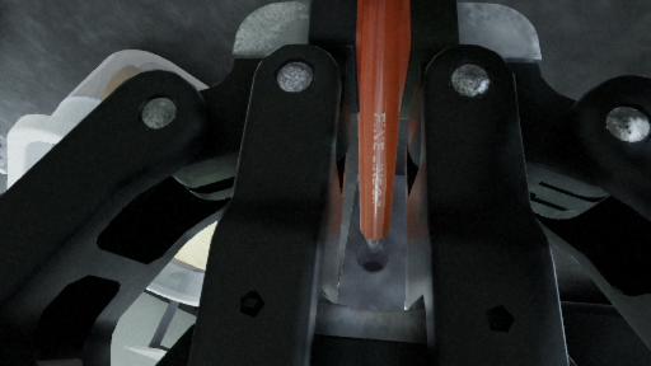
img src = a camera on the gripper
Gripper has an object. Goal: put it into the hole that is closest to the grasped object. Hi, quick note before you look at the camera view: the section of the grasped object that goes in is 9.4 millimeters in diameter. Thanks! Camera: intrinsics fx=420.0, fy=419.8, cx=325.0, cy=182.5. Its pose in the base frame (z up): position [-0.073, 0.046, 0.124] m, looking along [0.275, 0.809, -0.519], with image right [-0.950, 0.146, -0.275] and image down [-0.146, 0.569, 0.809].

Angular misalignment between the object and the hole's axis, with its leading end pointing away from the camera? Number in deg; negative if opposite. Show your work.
If it were straight, the object would be seen about 24° from end-on
It's seen about 28° from end-on
Its rear end leans 28 - 24 = 4° away from the camera, so its leading end points towards the camera
Final answer: -4

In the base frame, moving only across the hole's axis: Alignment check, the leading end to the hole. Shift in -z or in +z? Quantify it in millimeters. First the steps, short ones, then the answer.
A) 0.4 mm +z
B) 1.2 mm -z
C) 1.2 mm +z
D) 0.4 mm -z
Move right ≈ -0.7 mm, along [-0.98, 0.06, -0.20]
Move away from the camera ≈ -1.1 mm, along [0.20, -0.01, -0.98]
z: -0.7 × -0.2 + -1.1 × -0.98 = 1.2 mm
Final answer: C

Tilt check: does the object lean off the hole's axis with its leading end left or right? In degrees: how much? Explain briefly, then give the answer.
Leading end at (374, 253)
50 mm back along its center line: (376, 186)
If it were straight, that would be at (374, 193)
The difference has a component of 1.2 px right
At about 2.89 px/mm, that's 1.2 / 2.89 = 0.4 mm
Its rear end leans asin(0.4 / 50) = 0° that way
Final answer: 0°

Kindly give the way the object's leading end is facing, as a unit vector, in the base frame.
[0.06, 1.00, 0.06]

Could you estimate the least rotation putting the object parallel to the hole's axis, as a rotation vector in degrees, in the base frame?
[-4, 0, 0]

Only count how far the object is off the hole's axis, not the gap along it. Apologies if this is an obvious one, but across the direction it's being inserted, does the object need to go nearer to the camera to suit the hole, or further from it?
nearer

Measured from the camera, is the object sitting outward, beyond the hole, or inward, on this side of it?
Outward

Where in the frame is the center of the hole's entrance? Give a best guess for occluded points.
(372, 257)

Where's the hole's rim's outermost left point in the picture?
(356, 256)

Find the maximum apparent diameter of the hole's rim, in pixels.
32

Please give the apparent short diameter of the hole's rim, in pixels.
29

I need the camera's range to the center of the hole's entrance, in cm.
19.1 cm

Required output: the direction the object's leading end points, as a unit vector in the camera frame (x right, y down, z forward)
[0.08, 0.61, 0.79]

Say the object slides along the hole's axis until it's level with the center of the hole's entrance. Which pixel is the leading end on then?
(374, 254)
